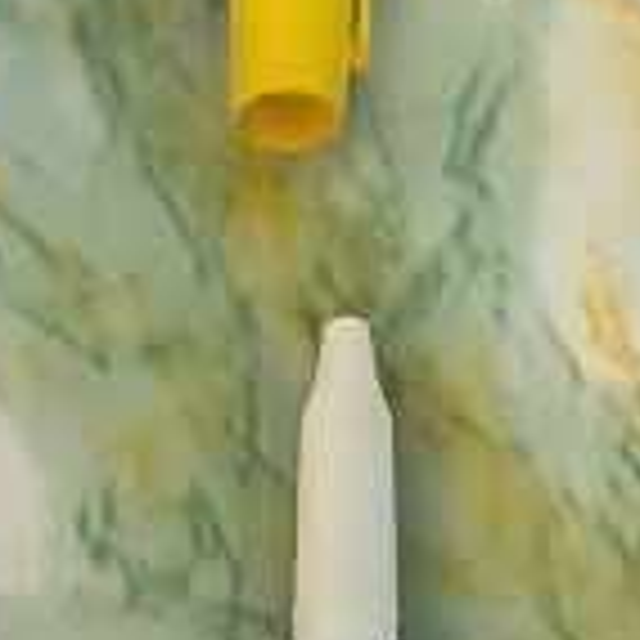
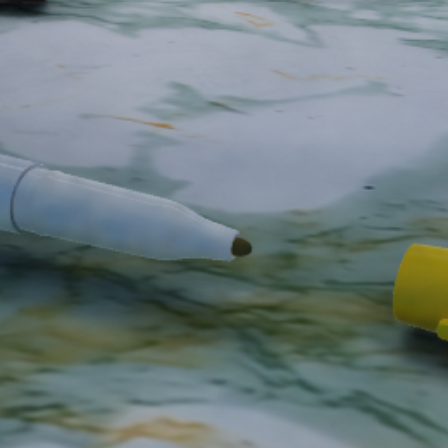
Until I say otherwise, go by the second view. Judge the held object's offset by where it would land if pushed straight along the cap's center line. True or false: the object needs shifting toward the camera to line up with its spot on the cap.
False

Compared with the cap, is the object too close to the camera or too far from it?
Too close

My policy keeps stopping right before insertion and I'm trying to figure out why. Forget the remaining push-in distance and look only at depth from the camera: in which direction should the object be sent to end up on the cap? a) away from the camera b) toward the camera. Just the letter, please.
a
